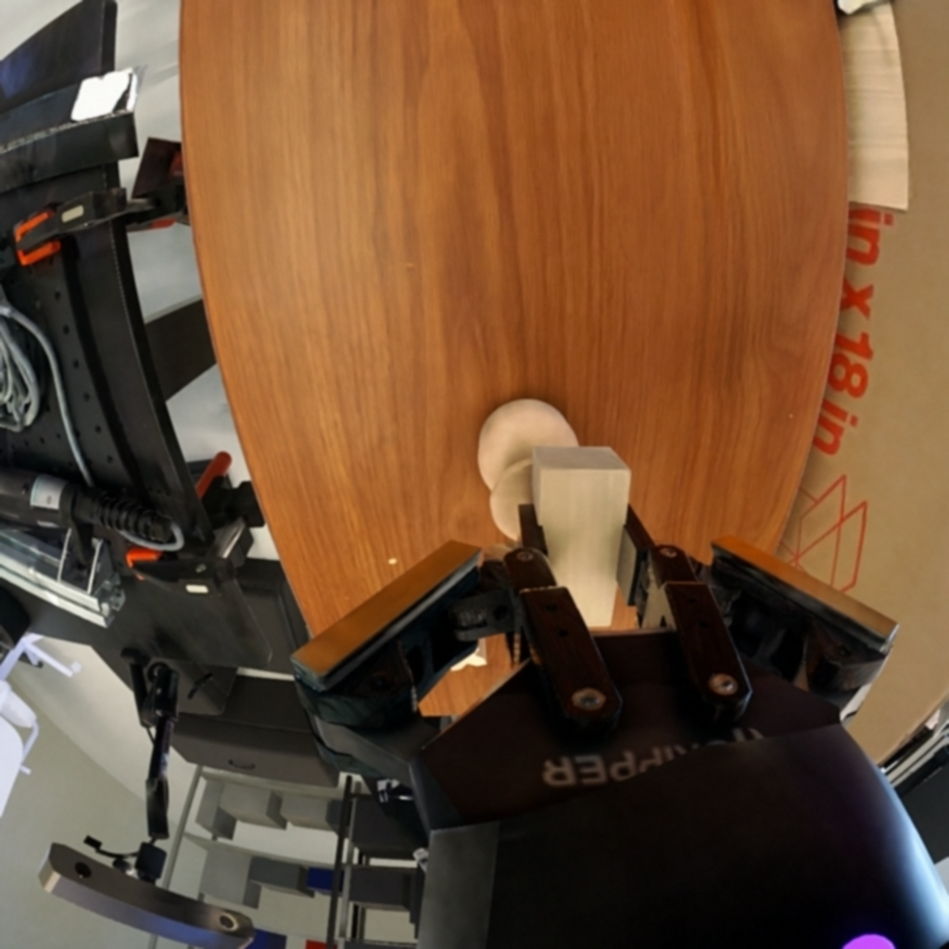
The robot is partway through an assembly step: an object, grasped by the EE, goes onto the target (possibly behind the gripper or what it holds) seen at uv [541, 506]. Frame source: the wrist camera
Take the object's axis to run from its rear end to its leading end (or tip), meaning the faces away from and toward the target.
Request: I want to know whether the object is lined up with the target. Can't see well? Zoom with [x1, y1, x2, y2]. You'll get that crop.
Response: [440, 370, 710, 640]
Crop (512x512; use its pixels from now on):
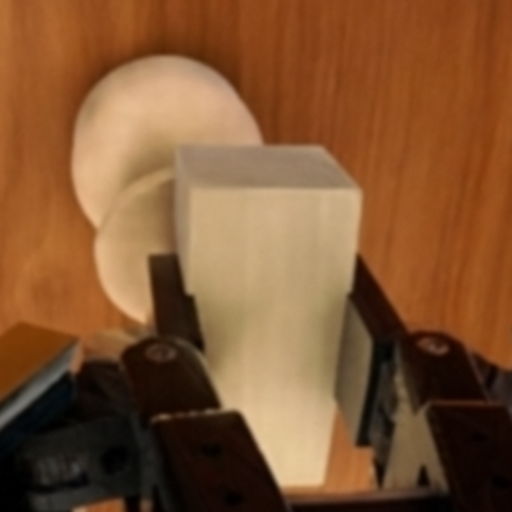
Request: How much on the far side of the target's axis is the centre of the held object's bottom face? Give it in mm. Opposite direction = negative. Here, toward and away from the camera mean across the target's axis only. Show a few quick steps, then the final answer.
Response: Leading end at (241, 286), target at (192, 257)
Gap along the axis ≈ 7.9 mm
Pushed straight on, it lands at (234, 264)
Its miss has a component of 18.0 px farther from the camera
Scale that way ≈ 3.79 px/mm
Offset = 18.0 / 3.79 = 4.7 mm
So: +4.7
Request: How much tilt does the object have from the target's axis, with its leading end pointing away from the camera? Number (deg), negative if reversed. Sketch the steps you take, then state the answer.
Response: Leading end at (241, 286)
20 mm back along its center line: (255, 330)
If it were straight, that would be at (261, 348)
The difference has a component of 17.2 px closer to the camera
At about 3.95 px/mm, that's 17.2 / 3.95 = 4.4 mm
Its rear end leans asin(4.4 / 20) = 13° that way, so its leading end points farther from the camera
So: +13
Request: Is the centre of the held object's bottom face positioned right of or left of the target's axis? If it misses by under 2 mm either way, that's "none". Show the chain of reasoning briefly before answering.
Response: Leading end at (241, 286), target at (192, 257)
Gap along the axis ≈ 7.9 mm
Pushed straight on, it lands at (234, 264)
Its miss has a component of 38.8 px right
Scale that way ≈ 4.71 px/mm
Offset = 38.8 / 4.71 = 8.2 mm
So: Right
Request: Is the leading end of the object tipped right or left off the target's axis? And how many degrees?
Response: 0°
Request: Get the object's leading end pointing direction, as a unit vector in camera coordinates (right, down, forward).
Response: [0.05, -0.32, 0.95]
